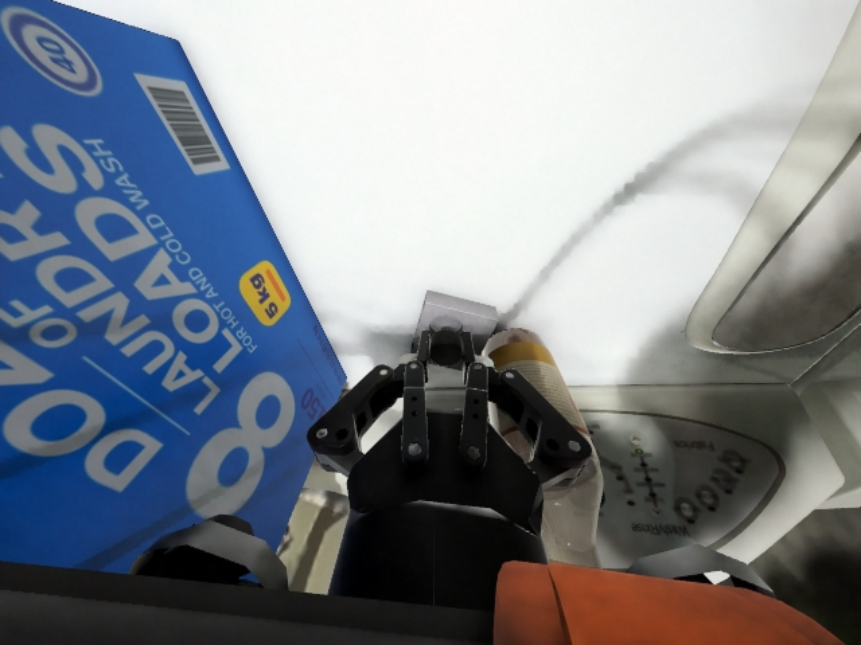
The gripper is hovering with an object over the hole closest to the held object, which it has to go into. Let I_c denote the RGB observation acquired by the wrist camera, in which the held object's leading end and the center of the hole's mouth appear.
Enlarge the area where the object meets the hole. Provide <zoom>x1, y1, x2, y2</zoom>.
<zoom>360, 270, 500, 410</zoom>
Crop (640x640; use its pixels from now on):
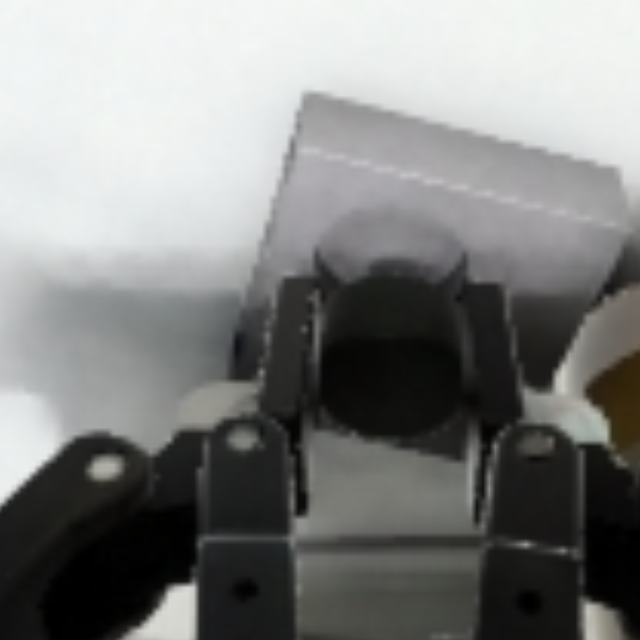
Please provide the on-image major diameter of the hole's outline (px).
154
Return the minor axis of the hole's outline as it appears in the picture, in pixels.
119
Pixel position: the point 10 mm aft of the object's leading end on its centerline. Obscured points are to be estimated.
(389, 371)
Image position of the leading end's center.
(390, 331)
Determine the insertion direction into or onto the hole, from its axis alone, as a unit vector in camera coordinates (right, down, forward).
[0.06, -0.61, 0.79]
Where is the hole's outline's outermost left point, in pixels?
(313, 265)
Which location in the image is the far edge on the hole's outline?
(388, 325)
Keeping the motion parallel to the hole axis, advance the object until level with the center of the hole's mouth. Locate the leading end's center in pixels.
(391, 276)
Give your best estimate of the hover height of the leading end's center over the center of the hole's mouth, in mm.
16.2
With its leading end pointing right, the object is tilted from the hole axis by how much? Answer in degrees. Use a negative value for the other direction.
0
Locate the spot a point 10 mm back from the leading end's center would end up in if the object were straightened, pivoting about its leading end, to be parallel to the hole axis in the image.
(389, 369)
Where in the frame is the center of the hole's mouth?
(389, 267)
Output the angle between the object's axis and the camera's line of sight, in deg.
44
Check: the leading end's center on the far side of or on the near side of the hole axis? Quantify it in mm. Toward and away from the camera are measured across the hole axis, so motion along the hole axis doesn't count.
2.2 mm to the far side
